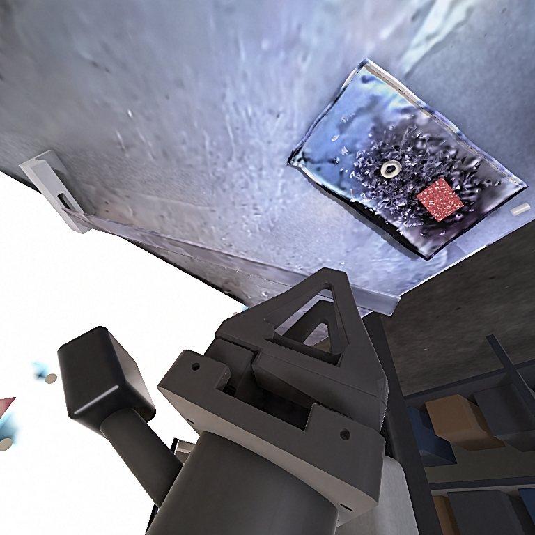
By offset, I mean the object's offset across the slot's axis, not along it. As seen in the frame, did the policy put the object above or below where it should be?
Below
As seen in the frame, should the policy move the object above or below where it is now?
Above
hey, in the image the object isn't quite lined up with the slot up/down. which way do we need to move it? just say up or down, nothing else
up
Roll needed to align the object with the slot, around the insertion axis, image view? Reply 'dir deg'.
cw 16
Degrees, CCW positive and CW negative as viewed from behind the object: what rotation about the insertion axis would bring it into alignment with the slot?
-16°
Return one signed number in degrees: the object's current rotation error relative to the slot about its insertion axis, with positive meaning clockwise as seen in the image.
-16
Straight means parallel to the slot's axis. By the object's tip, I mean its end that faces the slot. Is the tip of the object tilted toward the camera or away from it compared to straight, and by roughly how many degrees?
Toward the camera, 9°
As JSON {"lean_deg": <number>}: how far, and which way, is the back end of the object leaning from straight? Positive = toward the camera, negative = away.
{"lean_deg": -9}
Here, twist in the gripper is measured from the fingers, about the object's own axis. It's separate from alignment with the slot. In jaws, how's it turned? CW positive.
-17°
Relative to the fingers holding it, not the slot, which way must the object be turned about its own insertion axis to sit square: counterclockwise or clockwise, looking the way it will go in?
Clockwise
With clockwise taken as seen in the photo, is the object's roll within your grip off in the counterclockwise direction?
Yes
